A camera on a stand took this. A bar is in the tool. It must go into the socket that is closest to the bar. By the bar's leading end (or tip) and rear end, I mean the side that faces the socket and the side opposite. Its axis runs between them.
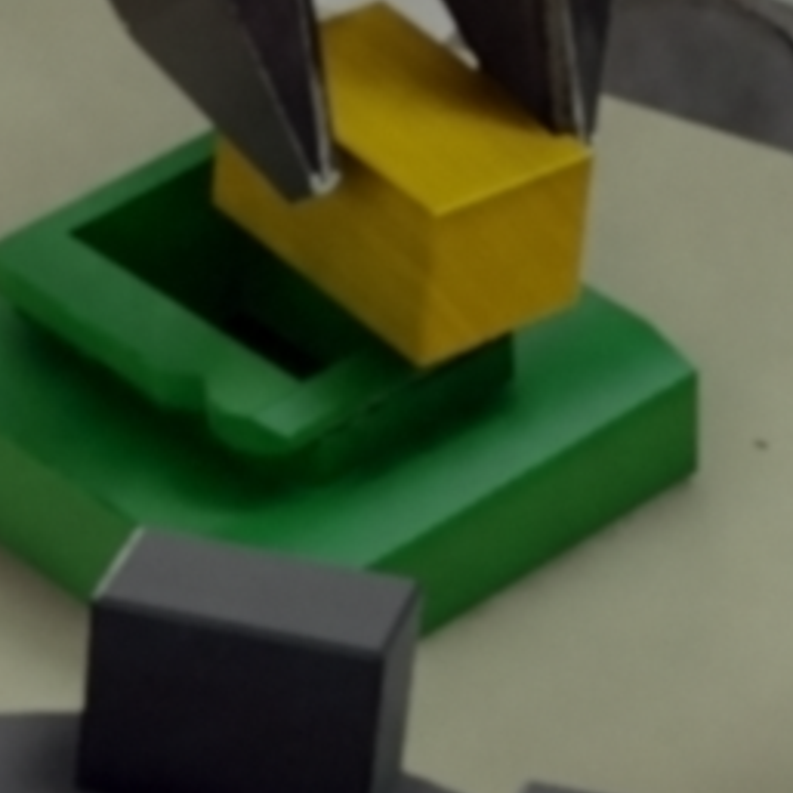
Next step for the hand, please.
Tilt the bar's rear end 6° left, pivoting on its leading end. Twist it 4° counterclockwise, as seen from its rear end. Shift the bar 10 mm left and 3 mm away from the camera. Then guide it straight in.
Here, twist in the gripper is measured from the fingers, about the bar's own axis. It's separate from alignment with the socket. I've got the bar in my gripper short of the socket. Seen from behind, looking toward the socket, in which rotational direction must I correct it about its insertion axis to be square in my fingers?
Clockwise
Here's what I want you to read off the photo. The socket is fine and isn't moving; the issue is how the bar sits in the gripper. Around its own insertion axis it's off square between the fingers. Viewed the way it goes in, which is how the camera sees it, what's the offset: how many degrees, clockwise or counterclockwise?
9 degrees counterclockwise
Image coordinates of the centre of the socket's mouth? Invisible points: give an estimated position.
(267, 259)
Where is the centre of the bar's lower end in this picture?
(393, 256)
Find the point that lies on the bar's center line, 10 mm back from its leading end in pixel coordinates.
(403, 146)
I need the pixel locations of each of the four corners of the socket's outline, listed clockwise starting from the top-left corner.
(62, 233), (235, 142), (475, 286), (300, 385)
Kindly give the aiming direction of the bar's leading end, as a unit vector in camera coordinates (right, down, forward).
[-0.09, 0.82, 0.56]
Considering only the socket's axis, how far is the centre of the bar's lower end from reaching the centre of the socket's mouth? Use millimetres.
2 mm
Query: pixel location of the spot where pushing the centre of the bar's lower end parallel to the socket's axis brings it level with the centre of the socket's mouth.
(394, 274)
